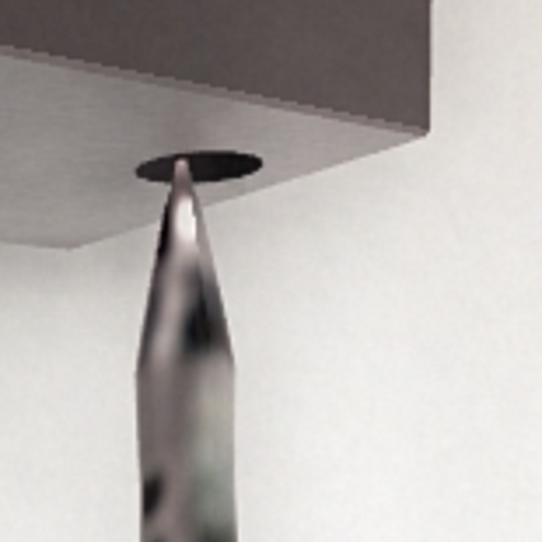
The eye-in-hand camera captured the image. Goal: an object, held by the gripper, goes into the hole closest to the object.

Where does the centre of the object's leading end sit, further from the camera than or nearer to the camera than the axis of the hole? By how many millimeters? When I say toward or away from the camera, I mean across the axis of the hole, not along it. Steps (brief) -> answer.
Leading end at [182, 161], hole at [199, 168]
Gap along the axis ≈ 0.1 mm
Pushed straight in, it lands at [181, 160]
Its miss has a component of 9.0 px nearer to the camera
Scale that way ≈ 2.66 px/mm
Offset = 9.0 / 2.66 = 3.4 mm
Final answer: nearer, 3.4 mm
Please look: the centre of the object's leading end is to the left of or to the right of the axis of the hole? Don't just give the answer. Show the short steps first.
Leading end at [182, 161], hole at [199, 168]
Gap along the axis ≈ 0.1 mm
Pushed straight in, it lands at [181, 160]
Its miss has a component of 16.9 px to the left
Scale that way ≈ 10.53 px/mm
Offset = 16.9 / 10.53 = 1.6 mm
Final answer: left
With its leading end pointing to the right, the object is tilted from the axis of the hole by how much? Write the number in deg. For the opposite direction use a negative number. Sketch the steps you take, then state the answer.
Leading end at [182, 161]
30 mm back along its center line: [186, 488]
If it were straight, that would be at [189, 488]
The difference has a component of 3.4 px to the left
At about 10.23 px/mm, that's 3.4 / 10.23 = 0.3 mm
Its rear end leans asin(0.3 / 30) = 1° that way, so its leading end points to the right
Final answer: 1
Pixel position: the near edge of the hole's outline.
[198, 151]
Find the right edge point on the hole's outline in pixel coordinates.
[264, 164]
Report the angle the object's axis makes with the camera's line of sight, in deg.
76°
